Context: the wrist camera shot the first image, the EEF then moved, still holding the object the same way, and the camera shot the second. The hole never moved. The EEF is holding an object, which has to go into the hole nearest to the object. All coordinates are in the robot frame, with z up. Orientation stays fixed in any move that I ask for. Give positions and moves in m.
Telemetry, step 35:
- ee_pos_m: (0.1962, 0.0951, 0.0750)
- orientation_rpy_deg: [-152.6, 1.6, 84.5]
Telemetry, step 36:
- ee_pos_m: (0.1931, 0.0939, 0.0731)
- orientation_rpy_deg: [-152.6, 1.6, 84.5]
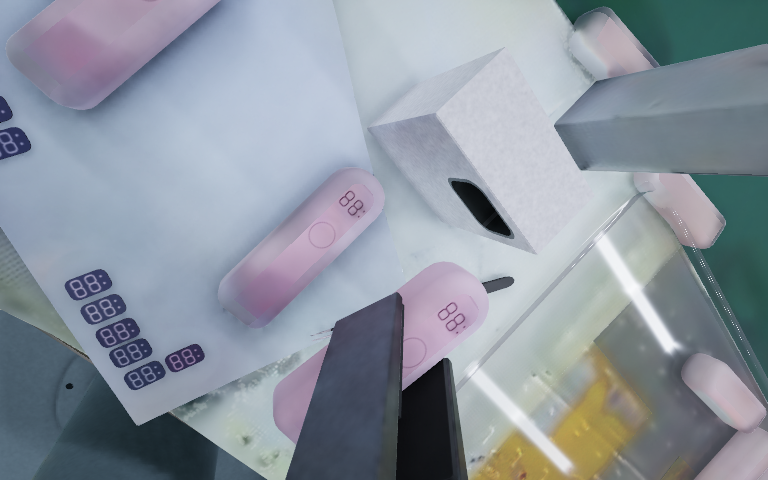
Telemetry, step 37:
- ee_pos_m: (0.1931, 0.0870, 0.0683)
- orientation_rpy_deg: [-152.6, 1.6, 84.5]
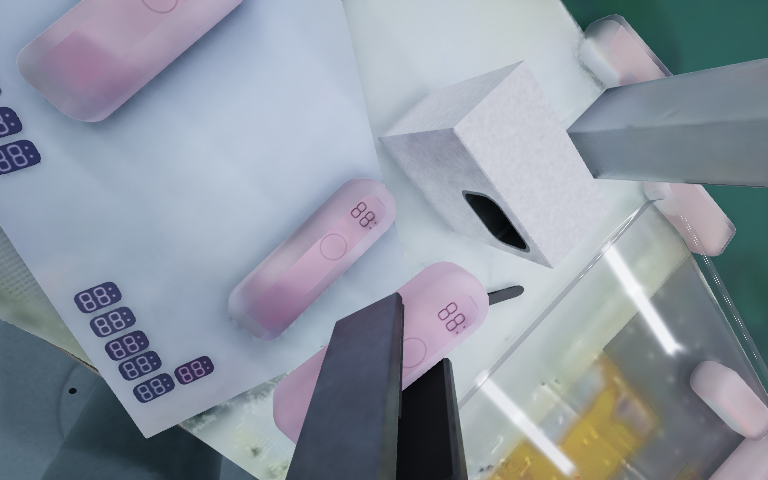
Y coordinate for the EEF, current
0.0870 m
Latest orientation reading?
[-152.6, 1.6, 84.5]
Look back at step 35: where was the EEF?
(0.1962, 0.0951, 0.0750)
